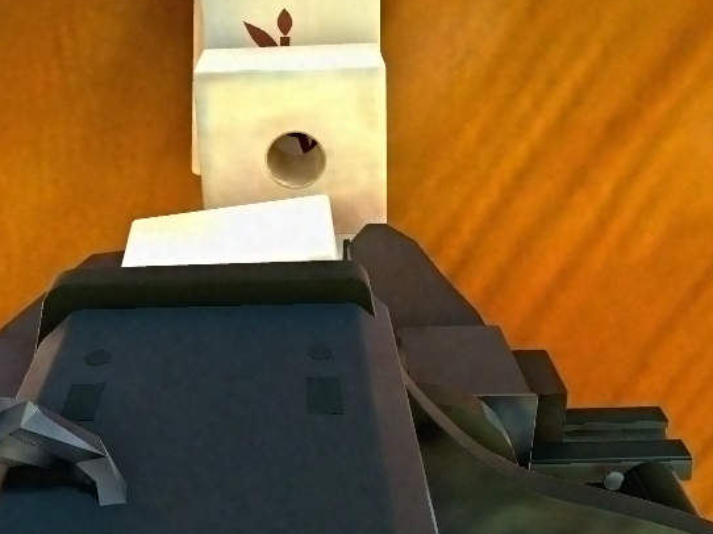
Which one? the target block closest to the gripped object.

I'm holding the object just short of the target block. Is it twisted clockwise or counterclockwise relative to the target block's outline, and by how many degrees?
Counterclockwise, 6 degrees.
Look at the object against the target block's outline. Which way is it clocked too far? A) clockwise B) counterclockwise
B
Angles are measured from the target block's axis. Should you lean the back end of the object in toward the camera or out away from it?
toward
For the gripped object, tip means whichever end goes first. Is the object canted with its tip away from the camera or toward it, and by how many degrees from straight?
Tip toward the camera, 10°
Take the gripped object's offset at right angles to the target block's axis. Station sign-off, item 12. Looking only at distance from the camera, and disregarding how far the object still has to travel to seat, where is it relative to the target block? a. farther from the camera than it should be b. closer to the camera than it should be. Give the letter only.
a
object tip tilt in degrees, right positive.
-2
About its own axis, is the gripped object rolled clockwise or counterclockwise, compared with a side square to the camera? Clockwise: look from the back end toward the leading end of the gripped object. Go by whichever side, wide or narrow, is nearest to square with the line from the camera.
Counterclockwise
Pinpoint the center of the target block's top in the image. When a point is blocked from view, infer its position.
[292, 155]
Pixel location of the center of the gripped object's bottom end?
[245, 281]
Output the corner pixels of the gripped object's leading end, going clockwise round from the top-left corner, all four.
[131, 219], [328, 192], [350, 338], [171, 360]
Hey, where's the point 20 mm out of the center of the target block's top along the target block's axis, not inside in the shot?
[291, 203]
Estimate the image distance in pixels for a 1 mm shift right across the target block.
6.2
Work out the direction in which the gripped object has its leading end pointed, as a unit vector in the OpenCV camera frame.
[-0.02, -0.50, 0.86]
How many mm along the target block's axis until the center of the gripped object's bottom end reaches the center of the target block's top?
7 mm
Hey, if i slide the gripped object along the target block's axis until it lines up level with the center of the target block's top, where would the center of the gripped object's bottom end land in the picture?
[247, 262]
